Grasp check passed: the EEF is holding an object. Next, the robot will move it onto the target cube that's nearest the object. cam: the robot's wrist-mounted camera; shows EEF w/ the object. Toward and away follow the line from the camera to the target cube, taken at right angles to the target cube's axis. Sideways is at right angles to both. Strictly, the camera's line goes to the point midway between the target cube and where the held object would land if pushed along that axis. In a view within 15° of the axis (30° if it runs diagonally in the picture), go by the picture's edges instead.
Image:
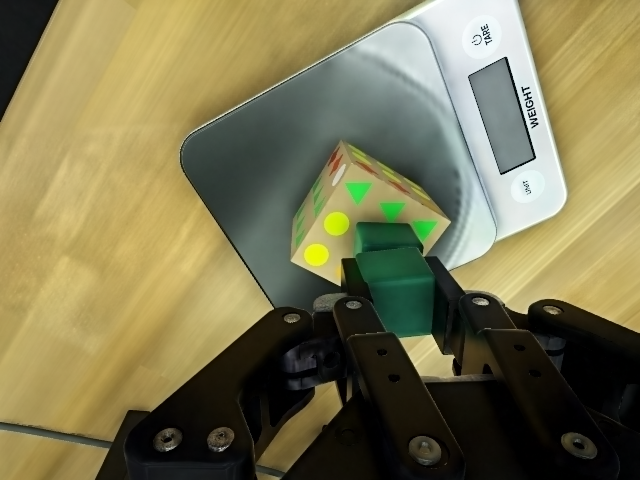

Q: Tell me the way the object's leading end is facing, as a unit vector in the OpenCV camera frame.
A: [-0.03, -0.40, 0.91]

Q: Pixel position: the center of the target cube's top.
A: (390, 272)

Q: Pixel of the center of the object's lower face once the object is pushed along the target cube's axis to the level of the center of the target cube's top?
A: (386, 272)

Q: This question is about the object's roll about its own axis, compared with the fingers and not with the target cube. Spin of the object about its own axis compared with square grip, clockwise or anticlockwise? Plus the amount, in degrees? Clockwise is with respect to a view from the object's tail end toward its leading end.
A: Anticlockwise, 5°

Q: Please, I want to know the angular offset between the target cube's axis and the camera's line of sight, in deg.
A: 31°

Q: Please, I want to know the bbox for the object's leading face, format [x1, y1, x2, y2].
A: [354, 245, 418, 305]

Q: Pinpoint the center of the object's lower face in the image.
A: (387, 276)

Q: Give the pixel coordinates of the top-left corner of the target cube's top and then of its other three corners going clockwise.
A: (363, 243), (424, 245), (415, 298), (357, 297)

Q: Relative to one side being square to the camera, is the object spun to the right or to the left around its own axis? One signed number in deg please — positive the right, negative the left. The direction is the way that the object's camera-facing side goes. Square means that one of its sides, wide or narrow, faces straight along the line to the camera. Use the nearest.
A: 16

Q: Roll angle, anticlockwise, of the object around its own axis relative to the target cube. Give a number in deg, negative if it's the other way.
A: 9

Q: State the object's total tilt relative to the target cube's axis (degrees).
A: 0°
